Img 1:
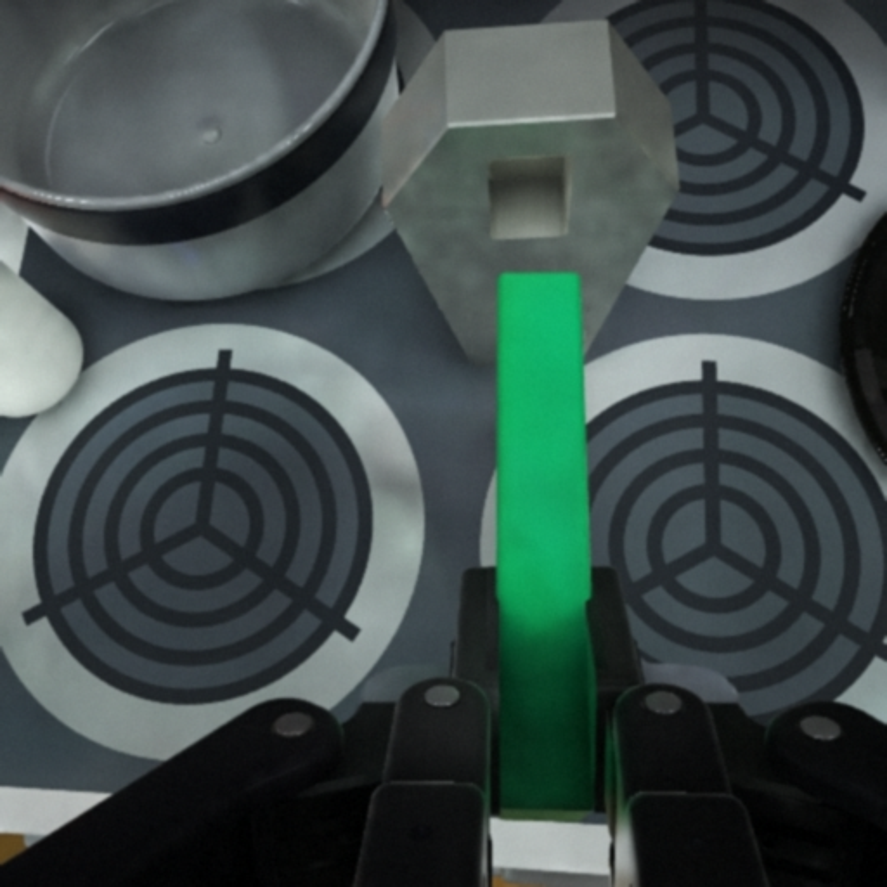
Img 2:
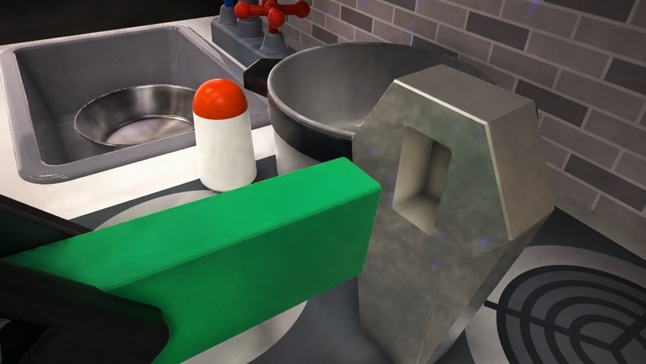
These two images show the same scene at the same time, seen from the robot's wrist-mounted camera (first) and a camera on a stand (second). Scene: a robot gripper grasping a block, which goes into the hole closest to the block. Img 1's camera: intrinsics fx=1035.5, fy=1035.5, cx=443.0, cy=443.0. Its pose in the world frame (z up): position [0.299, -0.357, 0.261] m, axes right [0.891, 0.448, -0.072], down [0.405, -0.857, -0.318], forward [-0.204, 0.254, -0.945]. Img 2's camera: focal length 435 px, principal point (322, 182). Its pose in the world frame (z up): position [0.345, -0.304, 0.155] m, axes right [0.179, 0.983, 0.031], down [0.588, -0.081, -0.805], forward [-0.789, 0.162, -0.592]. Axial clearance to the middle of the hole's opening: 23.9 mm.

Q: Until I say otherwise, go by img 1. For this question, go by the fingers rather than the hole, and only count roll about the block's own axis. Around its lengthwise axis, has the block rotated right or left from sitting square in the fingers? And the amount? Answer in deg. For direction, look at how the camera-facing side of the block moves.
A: 1.6° right

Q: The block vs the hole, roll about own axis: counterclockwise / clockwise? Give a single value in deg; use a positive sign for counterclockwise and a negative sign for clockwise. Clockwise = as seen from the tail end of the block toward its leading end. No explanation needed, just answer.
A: -1.4

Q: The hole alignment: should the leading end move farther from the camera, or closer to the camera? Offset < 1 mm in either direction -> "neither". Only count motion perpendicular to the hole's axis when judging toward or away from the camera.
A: neither

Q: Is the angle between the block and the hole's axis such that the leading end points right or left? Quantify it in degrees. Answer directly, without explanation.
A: 2.1° right

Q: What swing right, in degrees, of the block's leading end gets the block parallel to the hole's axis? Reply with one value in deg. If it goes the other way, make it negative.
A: -2.1

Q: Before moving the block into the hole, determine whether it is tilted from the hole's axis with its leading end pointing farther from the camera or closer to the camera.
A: farther

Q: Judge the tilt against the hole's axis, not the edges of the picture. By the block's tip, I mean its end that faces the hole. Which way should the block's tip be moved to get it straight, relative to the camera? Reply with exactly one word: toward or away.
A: toward
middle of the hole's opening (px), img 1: (529, 199)
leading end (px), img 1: (536, 310)
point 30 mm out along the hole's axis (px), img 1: (537, 340)
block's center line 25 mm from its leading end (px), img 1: (537, 432)
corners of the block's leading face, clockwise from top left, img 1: (497, 269), (581, 269), (570, 346), (496, 347)
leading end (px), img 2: (355, 215)
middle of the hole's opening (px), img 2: (418, 182)
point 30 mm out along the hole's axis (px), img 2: (336, 225)
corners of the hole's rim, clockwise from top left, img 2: (405, 123), (453, 149), (431, 237), (391, 208)
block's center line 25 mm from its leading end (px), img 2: (268, 250)
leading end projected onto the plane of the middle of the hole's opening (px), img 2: (418, 182)
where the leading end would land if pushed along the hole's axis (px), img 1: (529, 200)
